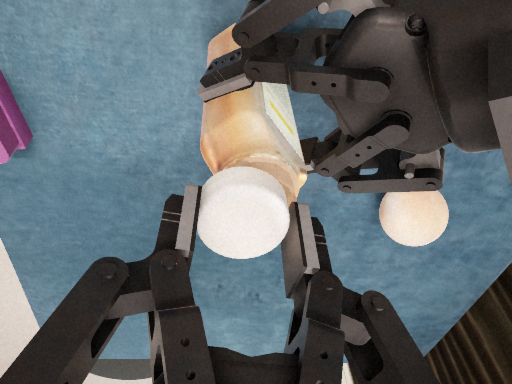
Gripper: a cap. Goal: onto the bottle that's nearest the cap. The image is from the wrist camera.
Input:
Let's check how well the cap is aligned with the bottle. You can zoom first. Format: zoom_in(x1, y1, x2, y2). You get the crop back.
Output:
zoom_in(140, 100, 370, 330)
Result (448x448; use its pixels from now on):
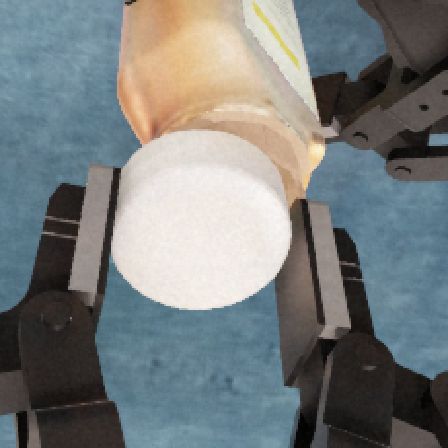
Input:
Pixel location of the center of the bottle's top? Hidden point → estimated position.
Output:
(233, 202)
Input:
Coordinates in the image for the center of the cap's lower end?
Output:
(198, 202)
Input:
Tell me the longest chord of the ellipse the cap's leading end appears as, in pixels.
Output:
172
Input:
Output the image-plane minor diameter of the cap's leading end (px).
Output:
140
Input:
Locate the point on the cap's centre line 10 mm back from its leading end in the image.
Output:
(200, 229)
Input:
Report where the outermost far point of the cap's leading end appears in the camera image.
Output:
(204, 268)
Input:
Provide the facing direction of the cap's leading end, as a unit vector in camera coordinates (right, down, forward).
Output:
[-0.07, -0.56, 0.82]
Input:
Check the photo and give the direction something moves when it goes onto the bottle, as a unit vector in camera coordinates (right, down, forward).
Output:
[-0.05, -0.68, 0.74]
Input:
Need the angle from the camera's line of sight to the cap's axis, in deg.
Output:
36
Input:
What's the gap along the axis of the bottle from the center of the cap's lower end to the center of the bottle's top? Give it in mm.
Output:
4.9 mm
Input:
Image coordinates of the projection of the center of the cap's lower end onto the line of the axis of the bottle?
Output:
(234, 216)
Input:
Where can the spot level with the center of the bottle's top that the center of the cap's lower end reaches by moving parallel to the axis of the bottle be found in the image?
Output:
(198, 188)
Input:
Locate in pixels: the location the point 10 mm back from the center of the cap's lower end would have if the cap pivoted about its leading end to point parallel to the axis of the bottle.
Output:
(200, 233)
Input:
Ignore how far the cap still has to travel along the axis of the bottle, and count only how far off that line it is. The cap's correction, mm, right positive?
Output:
8.2 mm
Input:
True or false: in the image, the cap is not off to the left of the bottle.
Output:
False
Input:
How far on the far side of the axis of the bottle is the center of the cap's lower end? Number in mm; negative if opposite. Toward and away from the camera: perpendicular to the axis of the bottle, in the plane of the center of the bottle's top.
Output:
-5.3
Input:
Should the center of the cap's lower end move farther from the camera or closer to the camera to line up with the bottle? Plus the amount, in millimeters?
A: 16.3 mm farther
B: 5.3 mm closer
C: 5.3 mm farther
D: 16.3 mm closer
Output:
C
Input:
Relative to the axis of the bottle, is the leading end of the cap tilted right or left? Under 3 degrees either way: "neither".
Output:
neither
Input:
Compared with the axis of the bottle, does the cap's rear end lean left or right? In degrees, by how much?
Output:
1 degree right
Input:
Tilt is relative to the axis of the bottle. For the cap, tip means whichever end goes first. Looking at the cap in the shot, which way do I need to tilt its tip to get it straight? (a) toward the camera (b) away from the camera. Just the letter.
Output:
a
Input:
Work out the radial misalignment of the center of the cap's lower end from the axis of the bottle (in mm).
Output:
9.8
